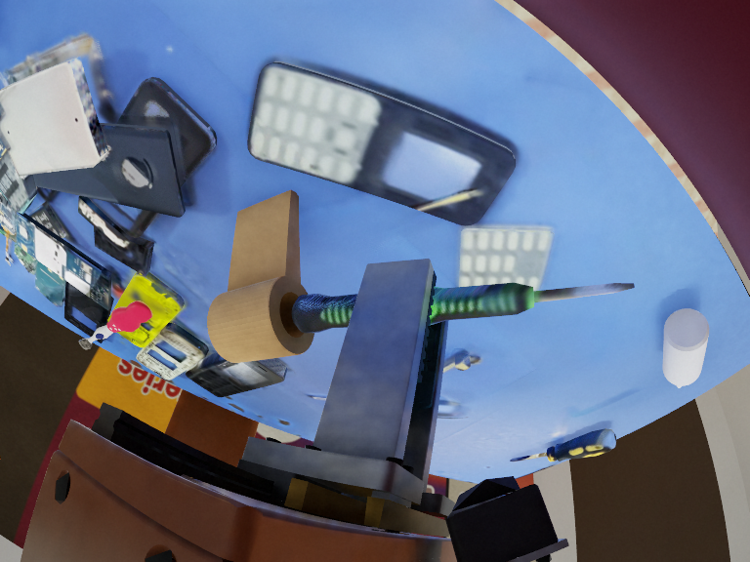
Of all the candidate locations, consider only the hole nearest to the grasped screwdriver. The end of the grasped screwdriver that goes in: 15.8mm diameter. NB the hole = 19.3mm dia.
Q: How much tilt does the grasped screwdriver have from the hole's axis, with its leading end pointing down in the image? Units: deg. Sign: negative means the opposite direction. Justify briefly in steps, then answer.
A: Leading end at [298, 314]
50 mm back along its center line: [415, 306]
If it were straight, that would be at [413, 289]
The difference has a component of 16.5 px down in the image
At about 2.75 px/mm, that's 16.5 / 2.75 = 6.0 mm
Its rear end leans asin(6.0 / 50) = 7° that way, so its leading end points up in the image
Answer: -7
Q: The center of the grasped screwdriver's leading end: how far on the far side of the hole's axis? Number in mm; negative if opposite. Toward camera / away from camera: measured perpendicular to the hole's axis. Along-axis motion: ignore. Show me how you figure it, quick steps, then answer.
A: Leading end at [298, 314], hole at [293, 314]
Gap along the axis ≈ 2.2 mm
Pushed straight in, it lands at [294, 315]
Its miss has a component of 0.7 px away from the camera
Scale that way ≈ 1.33 px/mm
Offset = 0.7 / 1.33 = 0.5 mm
Answer: 0.5
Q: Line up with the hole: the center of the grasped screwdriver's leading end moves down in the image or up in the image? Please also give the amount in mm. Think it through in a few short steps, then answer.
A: Leading end at [298, 314], hole at [293, 314]
Gap along the axis ≈ 2.2 mm
Pushed straight in, it lands at [294, 315]
Its miss has a component of 0.5 px down in the image
Scale that way ≈ 2.39 px/mm
Offset = 0.5 / 2.39 = 0.2 mm
Answer: 0.2 mm up
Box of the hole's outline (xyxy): [279, 292, 306, 337]
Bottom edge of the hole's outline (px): [298, 337]
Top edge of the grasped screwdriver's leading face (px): [297, 297]
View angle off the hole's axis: 56°
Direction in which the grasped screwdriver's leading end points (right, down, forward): [-0.93, 0.09, 0.36]
